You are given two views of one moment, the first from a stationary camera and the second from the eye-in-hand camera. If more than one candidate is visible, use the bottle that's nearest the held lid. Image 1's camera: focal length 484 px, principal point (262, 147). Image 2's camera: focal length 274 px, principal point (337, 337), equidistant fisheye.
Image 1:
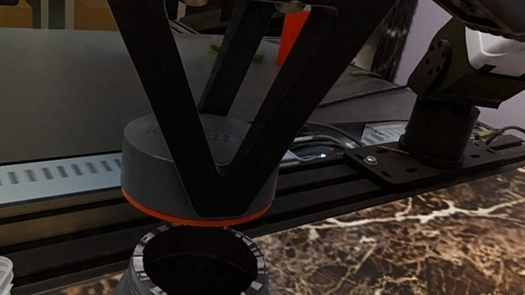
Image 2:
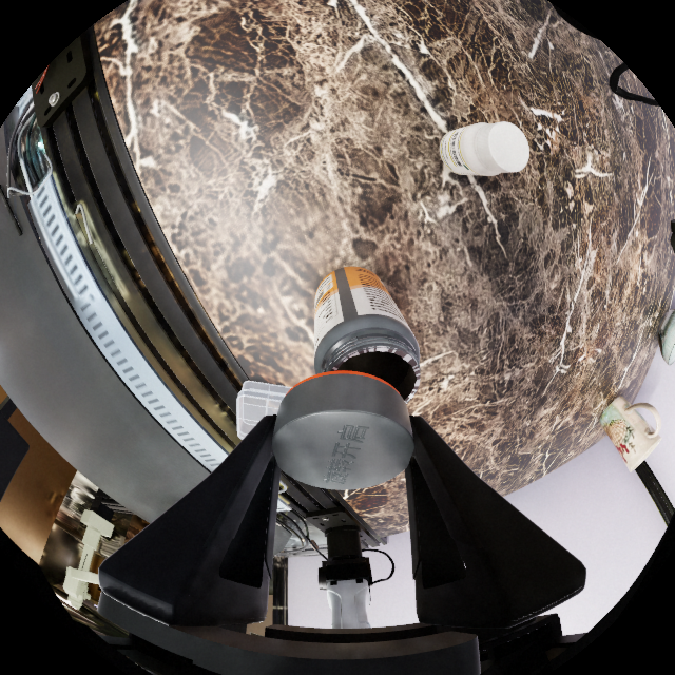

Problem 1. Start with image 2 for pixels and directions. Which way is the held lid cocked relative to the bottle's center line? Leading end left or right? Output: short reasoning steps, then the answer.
Leading end at (343, 419)
10 mm back along its center line: (343, 439)
If it were straight, that would be at (345, 438)
The difference has a component of 2.2 px left
At about 2.71 px/mm, that's 2.2 / 2.71 = 0.8 mm
Its tail end leans asin(0.8 / 10) = 5° that way, so its leading end points right
=> right

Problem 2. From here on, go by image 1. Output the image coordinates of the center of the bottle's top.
(202, 258)

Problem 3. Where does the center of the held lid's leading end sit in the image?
(198, 189)

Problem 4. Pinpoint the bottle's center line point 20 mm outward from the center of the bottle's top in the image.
(210, 206)

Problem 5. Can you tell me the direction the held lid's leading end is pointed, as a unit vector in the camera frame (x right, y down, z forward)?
[-0.15, 0.93, 0.34]

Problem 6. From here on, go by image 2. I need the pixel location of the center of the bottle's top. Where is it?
(374, 386)

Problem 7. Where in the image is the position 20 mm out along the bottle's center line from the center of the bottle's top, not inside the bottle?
(382, 420)

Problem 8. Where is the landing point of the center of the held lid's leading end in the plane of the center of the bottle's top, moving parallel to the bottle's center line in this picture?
(339, 390)

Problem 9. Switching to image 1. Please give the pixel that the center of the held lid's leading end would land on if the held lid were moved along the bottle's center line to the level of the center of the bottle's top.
(192, 230)
